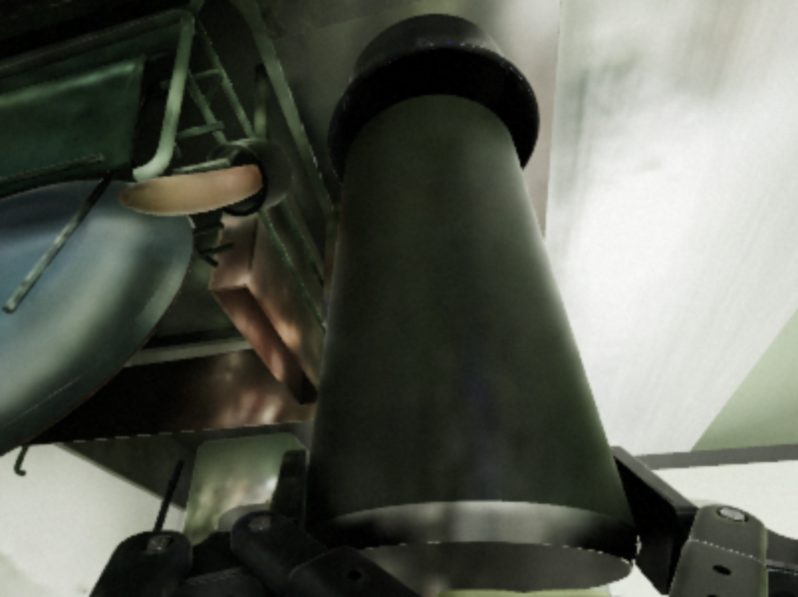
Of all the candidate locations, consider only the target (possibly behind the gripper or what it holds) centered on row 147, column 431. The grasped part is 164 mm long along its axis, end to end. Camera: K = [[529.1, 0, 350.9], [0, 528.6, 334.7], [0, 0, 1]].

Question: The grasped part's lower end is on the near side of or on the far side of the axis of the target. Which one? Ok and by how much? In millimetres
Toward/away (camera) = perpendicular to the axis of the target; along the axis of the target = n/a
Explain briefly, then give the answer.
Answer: Leading end at (428, 172), target at (431, 147)
Gap along the axis ≈ 4.4 mm
Pushed straight in, it lands at (427, 165)
Its miss has a component of 17.5 px to the far side
Scale that way ≈ 1.94 px/mm
Offset = 17.5 / 1.94 = 9.0 mm
=> far side, 9.0 mm
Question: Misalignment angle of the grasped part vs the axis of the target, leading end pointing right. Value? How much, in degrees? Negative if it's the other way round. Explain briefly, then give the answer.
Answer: Leading end at (428, 172)
50 mm back along its center line: (436, 259)
If it were straight, that would be at (437, 261)
The difference has a component of 0.7 px left
At about 2.73 px/mm, that's 0.7 / 2.73 = 0.3 mm
Its rear end leans asin(0.3 / 50) = 0° that way
=> 0
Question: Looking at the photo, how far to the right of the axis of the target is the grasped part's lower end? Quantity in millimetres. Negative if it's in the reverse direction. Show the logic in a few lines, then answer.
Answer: Leading end at (428, 172), target at (431, 147)
Gap along the axis ≈ 4.4 mm
Pushed straight in, it lands at (427, 165)
Its miss has a component of 5.4 px left
Scale that way ≈ 2.41 px/mm
Offset = 5.4 / 2.41 = 2.2 mm
=> -2.2
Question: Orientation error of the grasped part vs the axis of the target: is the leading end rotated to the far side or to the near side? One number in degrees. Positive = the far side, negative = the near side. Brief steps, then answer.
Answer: If it were straight, the grasped part would be seen about 40° from end-on
It's seen about 39° from end-on
Its rear end leans 40 - 39 = 1° to the near side, so its leading end points to the far side
=> +1
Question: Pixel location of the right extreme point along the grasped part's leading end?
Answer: (514, 158)
